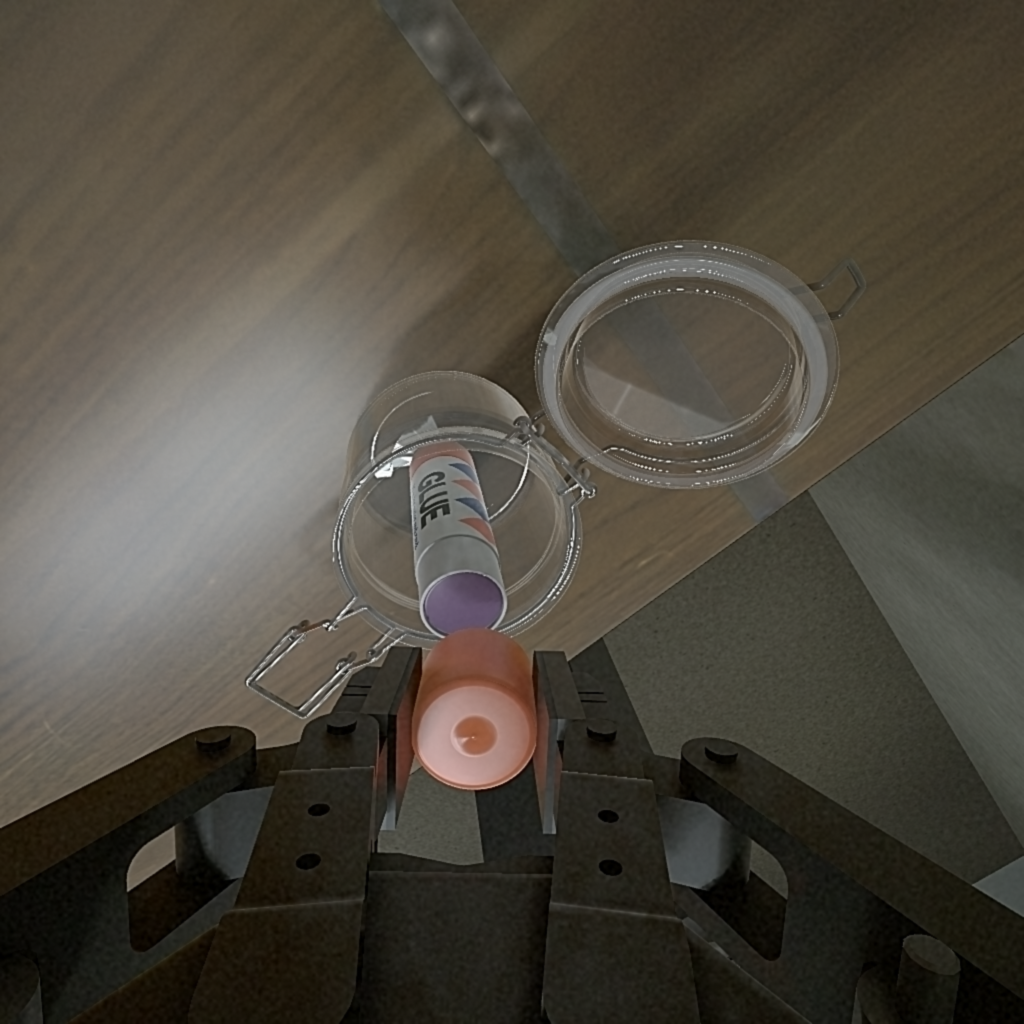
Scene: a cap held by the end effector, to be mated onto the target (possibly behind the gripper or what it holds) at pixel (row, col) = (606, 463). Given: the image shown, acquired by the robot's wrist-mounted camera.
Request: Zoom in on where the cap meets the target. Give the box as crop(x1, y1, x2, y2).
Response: crop(340, 550, 630, 840)
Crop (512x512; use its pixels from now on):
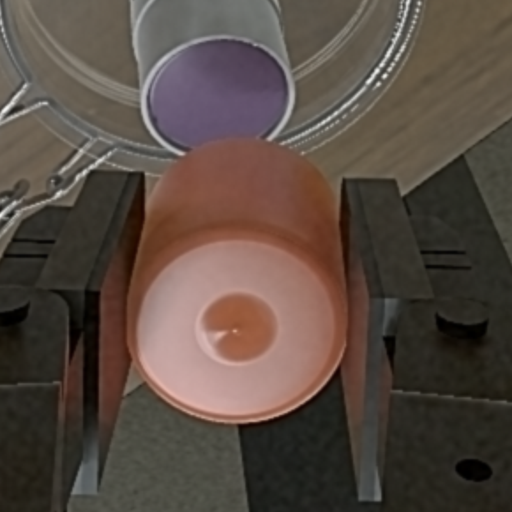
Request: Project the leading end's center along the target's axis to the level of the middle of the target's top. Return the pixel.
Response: (221, 98)
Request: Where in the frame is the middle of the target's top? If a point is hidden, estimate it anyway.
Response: (218, 99)
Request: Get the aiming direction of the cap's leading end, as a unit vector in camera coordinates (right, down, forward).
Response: [-0.02, -0.23, 0.97]
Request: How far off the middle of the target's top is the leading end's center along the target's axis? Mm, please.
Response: 30.5 mm
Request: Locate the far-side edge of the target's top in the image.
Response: (228, 160)
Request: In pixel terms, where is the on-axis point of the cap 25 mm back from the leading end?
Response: (236, 329)
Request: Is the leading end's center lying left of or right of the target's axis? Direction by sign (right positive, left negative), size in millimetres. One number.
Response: +0.5
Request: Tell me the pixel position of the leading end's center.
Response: (242, 228)
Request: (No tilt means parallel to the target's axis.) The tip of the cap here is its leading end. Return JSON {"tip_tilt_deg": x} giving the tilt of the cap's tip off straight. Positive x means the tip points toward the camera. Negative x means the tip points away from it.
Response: {"tip_tilt_deg": -15}
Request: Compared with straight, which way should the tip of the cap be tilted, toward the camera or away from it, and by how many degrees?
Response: Toward the camera, 15°
